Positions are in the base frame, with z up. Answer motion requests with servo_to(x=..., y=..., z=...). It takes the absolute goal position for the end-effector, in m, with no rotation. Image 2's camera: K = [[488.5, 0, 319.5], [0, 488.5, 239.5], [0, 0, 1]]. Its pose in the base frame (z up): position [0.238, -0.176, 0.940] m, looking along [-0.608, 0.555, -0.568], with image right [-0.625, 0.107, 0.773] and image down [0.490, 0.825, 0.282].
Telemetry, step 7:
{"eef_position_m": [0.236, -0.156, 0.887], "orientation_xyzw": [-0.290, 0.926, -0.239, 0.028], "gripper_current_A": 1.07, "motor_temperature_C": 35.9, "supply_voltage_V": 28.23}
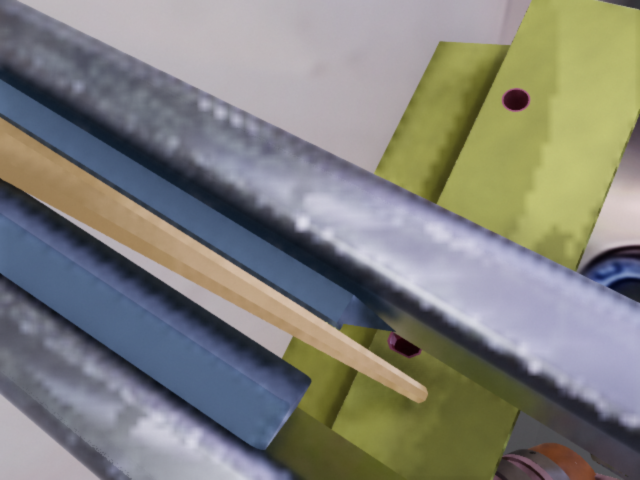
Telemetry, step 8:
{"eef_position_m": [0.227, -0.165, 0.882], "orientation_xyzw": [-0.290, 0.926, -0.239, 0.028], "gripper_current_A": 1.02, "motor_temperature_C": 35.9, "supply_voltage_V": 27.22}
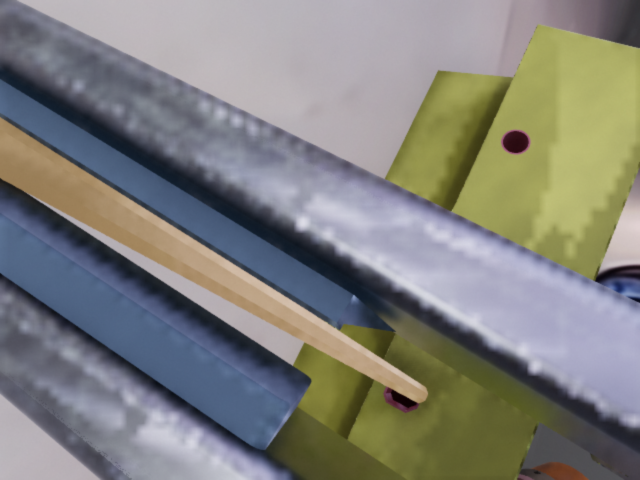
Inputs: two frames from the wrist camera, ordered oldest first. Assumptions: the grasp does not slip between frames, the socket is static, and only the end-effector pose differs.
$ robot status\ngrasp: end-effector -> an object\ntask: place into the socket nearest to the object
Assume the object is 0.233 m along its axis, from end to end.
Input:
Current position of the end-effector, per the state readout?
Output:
[0.227, -0.165, 0.882]
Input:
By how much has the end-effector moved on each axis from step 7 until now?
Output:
[-0.009, -0.009, -0.005]
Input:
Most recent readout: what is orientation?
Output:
[-0.290, 0.926, -0.239, 0.028]
